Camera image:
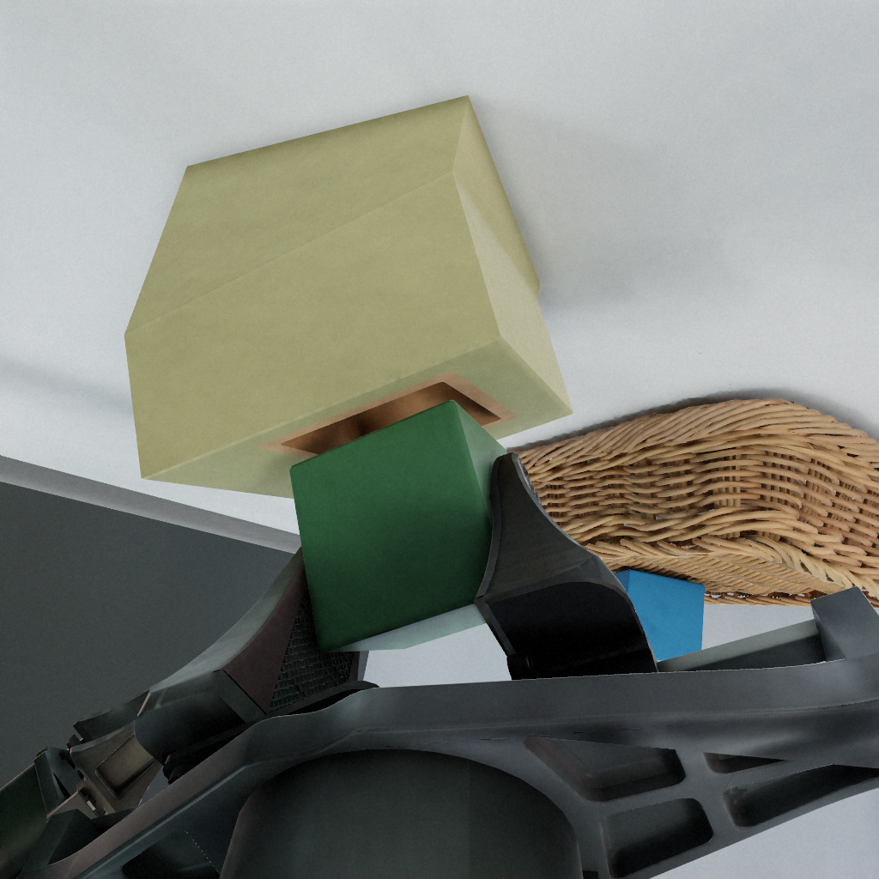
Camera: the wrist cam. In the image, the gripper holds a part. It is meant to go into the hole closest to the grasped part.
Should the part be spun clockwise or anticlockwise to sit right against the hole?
anticlockwise
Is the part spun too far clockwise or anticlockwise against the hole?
clockwise
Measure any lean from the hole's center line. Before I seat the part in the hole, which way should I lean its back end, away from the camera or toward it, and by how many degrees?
Away from the camera, by 7 degrees.
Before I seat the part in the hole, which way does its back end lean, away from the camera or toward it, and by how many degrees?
Toward the camera, by 7 degrees.
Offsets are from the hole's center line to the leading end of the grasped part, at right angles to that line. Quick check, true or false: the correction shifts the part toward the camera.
False
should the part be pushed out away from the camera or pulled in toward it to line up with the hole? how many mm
pushed out away from the camera, 2.3 mm
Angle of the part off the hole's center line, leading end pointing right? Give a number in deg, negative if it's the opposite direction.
-1
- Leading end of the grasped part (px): [405, 456]
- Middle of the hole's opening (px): [398, 430]
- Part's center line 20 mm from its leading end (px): [422, 520]
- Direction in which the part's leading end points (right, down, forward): [-0.26, -0.89, 0.38]
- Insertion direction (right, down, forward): [-0.24, -0.93, 0.26]
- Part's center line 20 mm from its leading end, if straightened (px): [421, 522]
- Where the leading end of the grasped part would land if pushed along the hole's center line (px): [399, 428]
